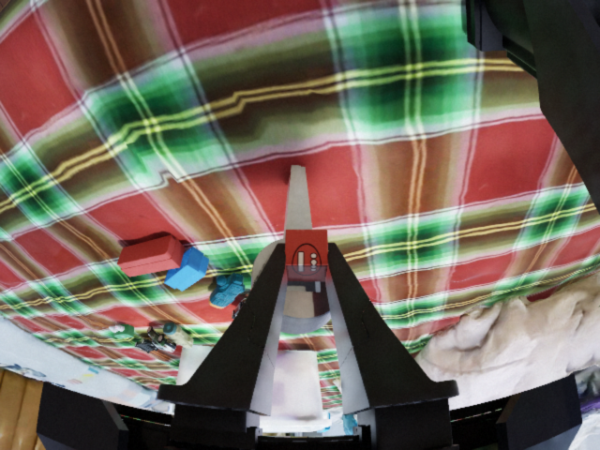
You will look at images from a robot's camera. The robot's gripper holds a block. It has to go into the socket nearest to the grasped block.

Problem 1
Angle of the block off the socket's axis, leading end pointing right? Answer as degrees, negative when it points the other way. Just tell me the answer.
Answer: 7
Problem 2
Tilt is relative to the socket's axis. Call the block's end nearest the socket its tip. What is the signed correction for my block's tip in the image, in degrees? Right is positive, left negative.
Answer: -7°
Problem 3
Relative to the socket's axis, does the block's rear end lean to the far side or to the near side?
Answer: near side
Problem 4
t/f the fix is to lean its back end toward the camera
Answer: false
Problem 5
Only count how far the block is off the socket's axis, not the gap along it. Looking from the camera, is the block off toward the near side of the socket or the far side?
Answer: Far side
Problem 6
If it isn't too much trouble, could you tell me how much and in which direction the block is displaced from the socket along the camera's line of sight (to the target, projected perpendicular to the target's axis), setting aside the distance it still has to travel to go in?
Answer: 2.7 mm away from the camera
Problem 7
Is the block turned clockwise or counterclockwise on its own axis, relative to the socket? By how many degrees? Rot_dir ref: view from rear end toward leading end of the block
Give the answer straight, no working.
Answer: clockwise, 1°
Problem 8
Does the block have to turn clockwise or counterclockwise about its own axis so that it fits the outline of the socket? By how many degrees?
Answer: counterclockwise, 1°
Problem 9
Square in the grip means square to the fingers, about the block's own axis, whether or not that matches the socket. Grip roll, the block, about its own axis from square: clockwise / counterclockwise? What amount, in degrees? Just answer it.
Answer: clockwise, 1°
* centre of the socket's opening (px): (300, 274)
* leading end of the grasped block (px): (306, 264)
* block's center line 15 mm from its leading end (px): (306, 249)
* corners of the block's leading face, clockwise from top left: (287, 248), (324, 248), (326, 282), (286, 282)
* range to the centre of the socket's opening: 14.5 cm
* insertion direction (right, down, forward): [-0.15, 0.65, 0.74]
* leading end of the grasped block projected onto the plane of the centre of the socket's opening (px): (304, 270)
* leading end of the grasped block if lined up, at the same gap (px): (302, 268)
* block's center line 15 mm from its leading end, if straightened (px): (312, 245)
